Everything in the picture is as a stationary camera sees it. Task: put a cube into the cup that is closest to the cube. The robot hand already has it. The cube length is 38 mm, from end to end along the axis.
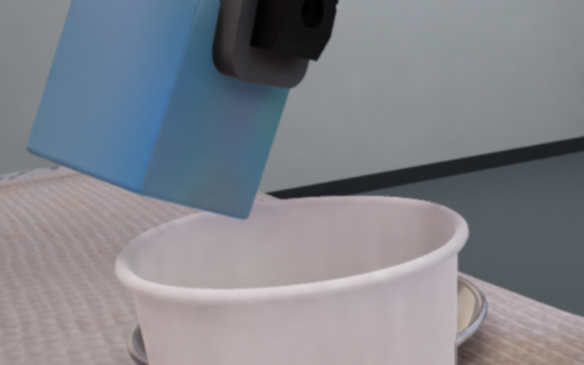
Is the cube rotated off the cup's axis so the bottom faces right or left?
left
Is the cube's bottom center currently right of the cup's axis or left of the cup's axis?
left
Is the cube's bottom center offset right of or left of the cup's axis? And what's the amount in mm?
left, 27.9 mm
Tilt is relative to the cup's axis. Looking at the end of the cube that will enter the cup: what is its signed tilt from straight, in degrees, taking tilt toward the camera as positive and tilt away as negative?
8°
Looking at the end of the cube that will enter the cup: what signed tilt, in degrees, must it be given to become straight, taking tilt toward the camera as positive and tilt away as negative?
-8°
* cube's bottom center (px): (140, 188)
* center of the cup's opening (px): (288, 240)
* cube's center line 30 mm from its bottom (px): (185, 44)
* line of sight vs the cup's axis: 76°
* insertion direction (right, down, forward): [0.07, 0.96, 0.29]
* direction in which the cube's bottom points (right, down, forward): [-0.32, 0.95, 0.05]
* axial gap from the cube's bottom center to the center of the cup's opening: 14.1 mm
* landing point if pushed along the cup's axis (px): (151, 255)
